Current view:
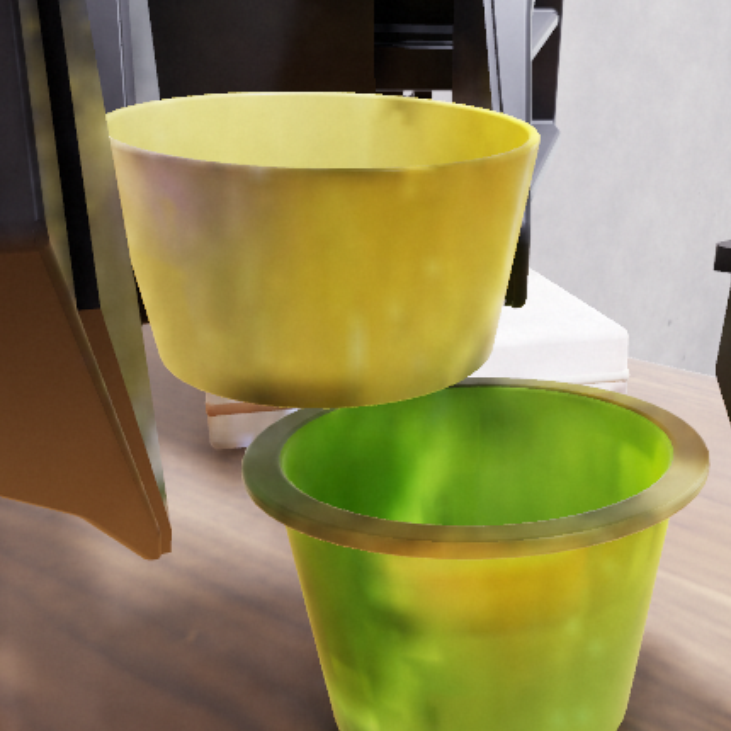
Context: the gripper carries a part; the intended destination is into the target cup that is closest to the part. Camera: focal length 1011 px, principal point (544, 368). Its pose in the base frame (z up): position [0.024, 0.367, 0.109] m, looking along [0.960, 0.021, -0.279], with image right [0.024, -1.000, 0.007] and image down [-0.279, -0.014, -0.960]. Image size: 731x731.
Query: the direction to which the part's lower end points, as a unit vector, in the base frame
[0.12, 0.05, -0.99]
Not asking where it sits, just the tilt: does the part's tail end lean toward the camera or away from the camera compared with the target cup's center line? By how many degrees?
Toward, 7 degrees
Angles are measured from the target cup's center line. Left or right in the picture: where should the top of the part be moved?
Left
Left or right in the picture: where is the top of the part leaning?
Right
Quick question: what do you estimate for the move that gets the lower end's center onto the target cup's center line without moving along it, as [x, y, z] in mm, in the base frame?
[-10.8, -20.2, 0.0]
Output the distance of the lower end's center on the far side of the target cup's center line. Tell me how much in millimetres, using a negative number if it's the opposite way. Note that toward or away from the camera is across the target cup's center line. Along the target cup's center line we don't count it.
+14.0
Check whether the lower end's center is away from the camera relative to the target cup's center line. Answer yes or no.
Yes
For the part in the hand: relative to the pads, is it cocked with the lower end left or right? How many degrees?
Left, 1 degree
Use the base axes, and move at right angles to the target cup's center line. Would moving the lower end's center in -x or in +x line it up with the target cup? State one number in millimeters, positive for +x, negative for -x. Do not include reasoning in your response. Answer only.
-10.8
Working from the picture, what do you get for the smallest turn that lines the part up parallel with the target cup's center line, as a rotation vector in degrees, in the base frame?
[-3, 7, 0]
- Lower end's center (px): (331, 340)
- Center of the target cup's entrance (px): (478, 441)
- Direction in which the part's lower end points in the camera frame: [-0.06, 0.92, 0.39]
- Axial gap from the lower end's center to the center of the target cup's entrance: 9.8 mm
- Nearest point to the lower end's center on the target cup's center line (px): (478, 365)
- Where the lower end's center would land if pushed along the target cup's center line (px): (335, 411)
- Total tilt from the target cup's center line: 7 degrees
